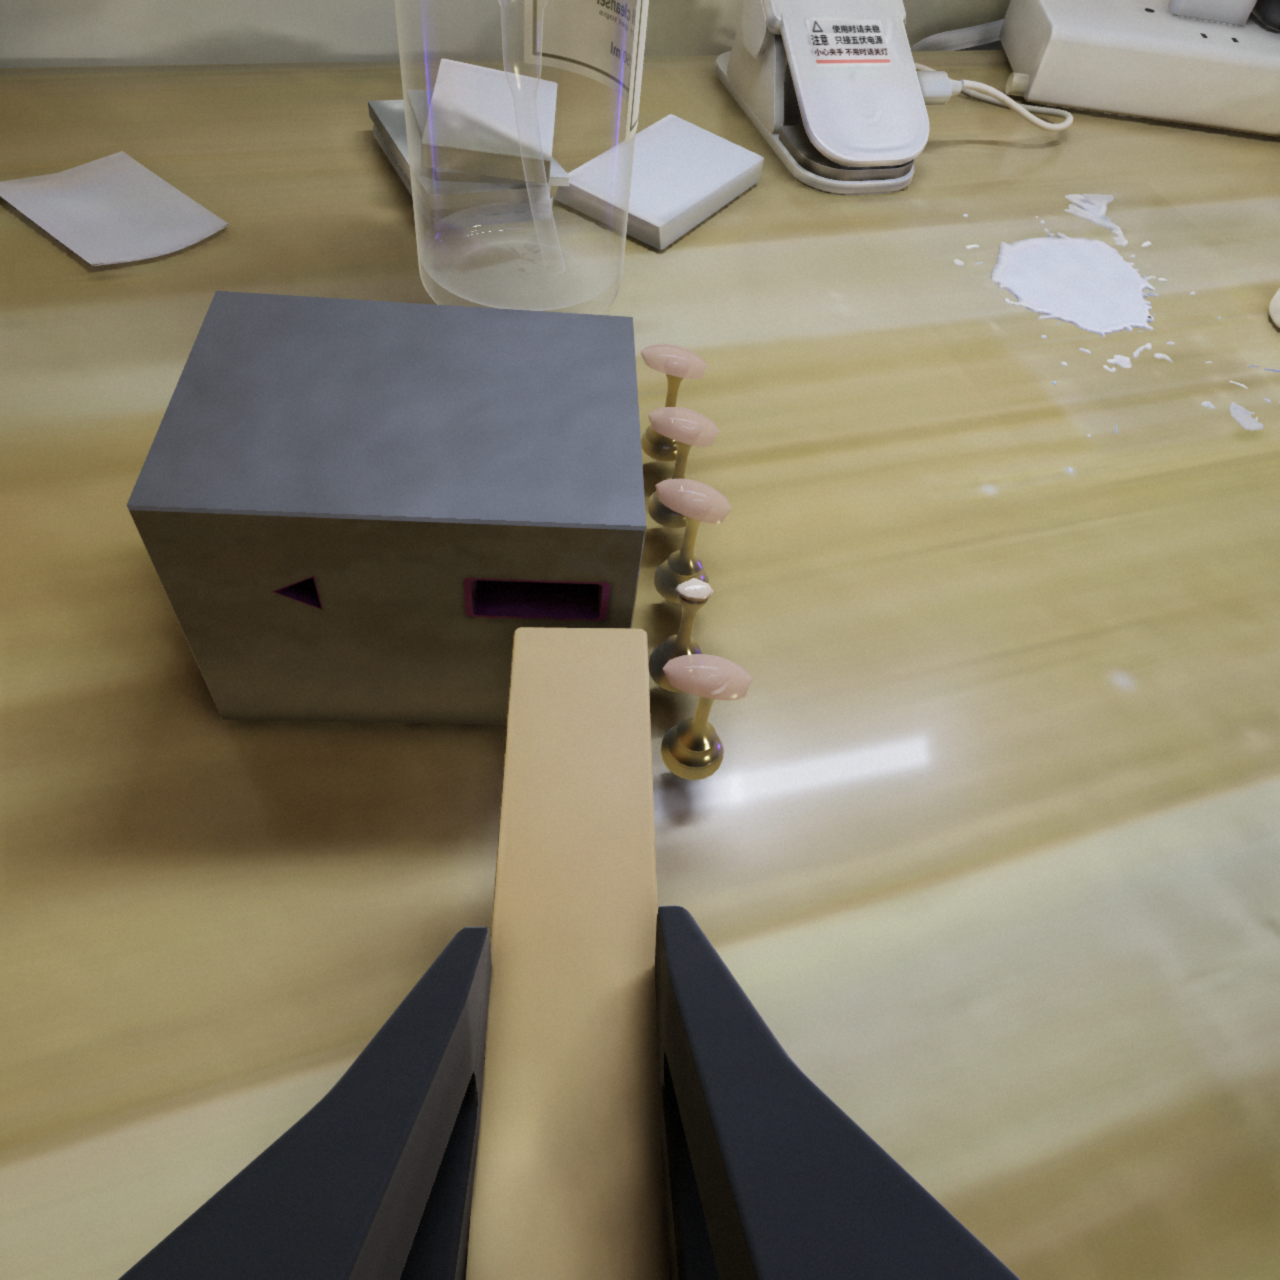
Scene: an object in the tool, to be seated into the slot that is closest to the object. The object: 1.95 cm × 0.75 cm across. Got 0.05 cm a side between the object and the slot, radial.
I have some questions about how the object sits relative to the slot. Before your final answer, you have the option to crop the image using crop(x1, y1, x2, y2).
crop(280, 340, 1010, 1070)
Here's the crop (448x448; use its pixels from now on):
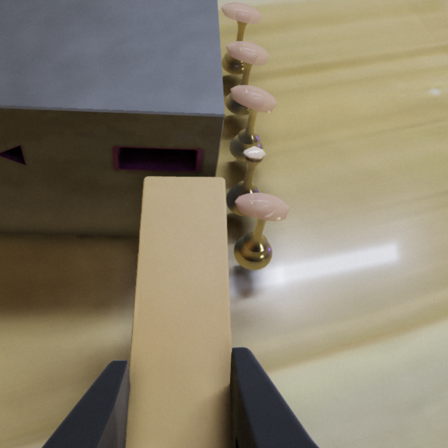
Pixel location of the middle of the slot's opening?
(157, 159)
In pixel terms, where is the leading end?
(184, 185)
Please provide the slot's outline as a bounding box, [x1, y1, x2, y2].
[117, 147, 198, 171]
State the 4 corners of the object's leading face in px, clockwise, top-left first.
(143, 175), (225, 176), (223, 195), (145, 194)
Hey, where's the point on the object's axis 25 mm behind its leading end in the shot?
(182, 275)
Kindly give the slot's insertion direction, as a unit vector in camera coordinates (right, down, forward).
[-0.04, -0.79, 0.62]
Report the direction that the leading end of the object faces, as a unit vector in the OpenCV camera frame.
[-0.02, -0.78, 0.63]
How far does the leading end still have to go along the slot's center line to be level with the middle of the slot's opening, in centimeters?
1.2 cm
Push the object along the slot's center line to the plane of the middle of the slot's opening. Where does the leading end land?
(184, 149)
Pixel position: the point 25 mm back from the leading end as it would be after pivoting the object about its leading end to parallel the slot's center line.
(185, 276)
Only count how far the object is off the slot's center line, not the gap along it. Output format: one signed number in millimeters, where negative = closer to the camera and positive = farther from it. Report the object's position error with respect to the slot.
-4
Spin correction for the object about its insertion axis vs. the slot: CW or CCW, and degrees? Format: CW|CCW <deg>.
CW 3
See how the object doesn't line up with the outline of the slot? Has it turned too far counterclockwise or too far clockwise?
counterclockwise
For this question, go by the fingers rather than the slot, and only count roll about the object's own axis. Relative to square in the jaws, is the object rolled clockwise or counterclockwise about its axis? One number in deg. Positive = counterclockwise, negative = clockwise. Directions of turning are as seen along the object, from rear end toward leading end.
-1
